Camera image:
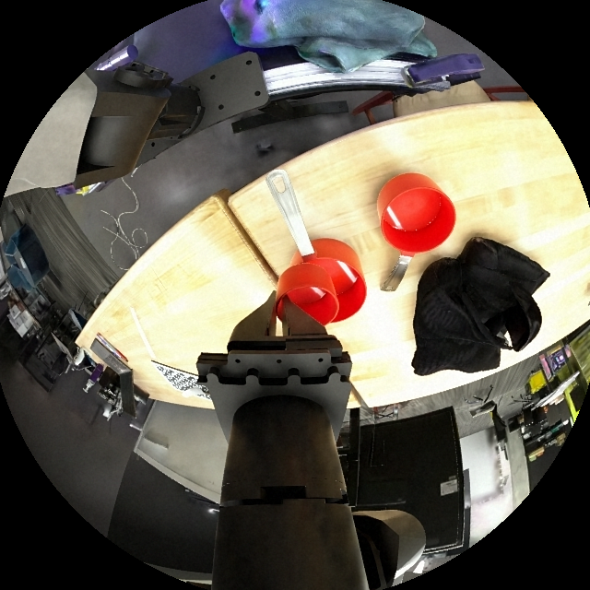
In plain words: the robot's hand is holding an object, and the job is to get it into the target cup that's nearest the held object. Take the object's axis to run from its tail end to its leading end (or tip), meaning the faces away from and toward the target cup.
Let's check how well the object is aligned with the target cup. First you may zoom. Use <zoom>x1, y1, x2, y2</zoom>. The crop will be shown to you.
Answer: <zoom>210, 170, 410, 370</zoom>
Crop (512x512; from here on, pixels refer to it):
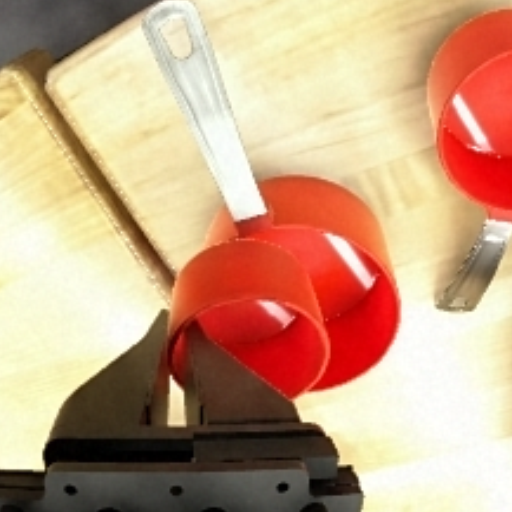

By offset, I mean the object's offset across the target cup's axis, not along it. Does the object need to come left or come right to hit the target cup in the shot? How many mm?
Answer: Right, 20.7 mm

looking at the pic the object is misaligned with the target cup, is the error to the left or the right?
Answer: to the left

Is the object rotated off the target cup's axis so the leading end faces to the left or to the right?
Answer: Left

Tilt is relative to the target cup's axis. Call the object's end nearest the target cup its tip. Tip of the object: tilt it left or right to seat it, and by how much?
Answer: Right by 9.5°

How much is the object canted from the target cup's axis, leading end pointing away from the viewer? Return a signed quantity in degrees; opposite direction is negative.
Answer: -0.3

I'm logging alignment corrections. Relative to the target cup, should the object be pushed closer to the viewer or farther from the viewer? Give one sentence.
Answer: It should be pushed farther from the viewer.

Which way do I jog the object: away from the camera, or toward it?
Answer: away
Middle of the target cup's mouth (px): [293, 319]
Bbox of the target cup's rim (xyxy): [191, 229, 397, 390]
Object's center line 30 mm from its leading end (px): [247, 350]
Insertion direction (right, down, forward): [0.14, -0.64, 0.76]
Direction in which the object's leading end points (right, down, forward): [-0.03, -0.65, 0.76]
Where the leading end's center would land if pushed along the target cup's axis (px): [244, 279]
